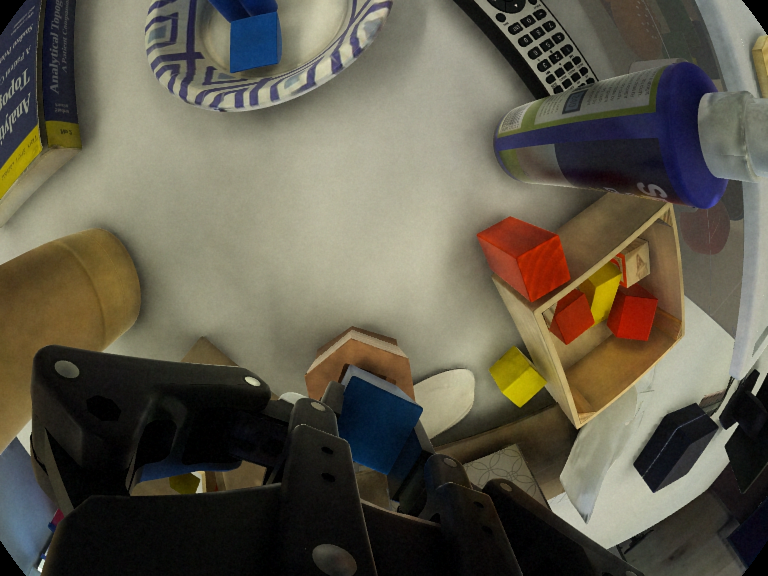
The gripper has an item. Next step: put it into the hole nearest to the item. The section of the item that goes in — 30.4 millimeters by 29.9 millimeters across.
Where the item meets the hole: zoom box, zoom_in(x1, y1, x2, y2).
zoom_in(290, 340, 440, 490)
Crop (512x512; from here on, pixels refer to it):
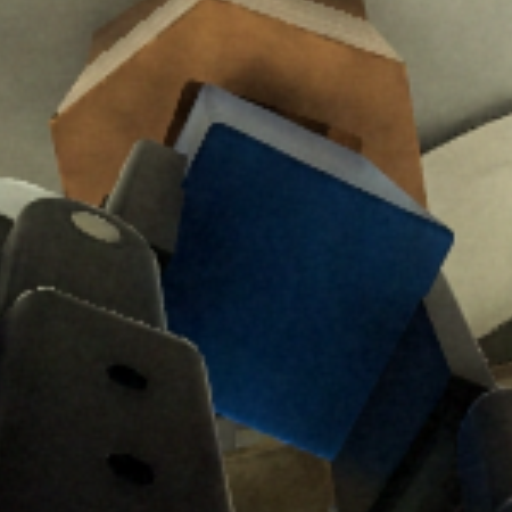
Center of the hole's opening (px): (245, 194)
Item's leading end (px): (247, 201)
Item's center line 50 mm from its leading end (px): (271, 273)
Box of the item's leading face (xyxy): [123, 79, 370, 318]
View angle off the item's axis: 10°
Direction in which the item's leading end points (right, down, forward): [-0.12, 0.18, 0.98]
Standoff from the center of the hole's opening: 2.6 mm
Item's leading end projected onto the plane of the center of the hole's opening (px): (247, 196)
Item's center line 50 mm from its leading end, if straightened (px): (256, 331)
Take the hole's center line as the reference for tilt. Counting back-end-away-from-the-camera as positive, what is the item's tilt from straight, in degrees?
-8 degrees
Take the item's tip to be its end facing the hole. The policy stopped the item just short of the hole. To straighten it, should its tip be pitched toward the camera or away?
Its tip should be pitched toward the camera.
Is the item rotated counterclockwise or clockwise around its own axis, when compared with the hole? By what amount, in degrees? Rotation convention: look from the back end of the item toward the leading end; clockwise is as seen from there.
Clockwise, 7°
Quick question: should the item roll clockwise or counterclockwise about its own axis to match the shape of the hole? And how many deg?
Counterclockwise, 7°
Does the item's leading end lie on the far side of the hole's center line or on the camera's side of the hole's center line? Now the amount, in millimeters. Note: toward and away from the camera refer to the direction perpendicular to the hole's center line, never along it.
Far side, 0.4 mm
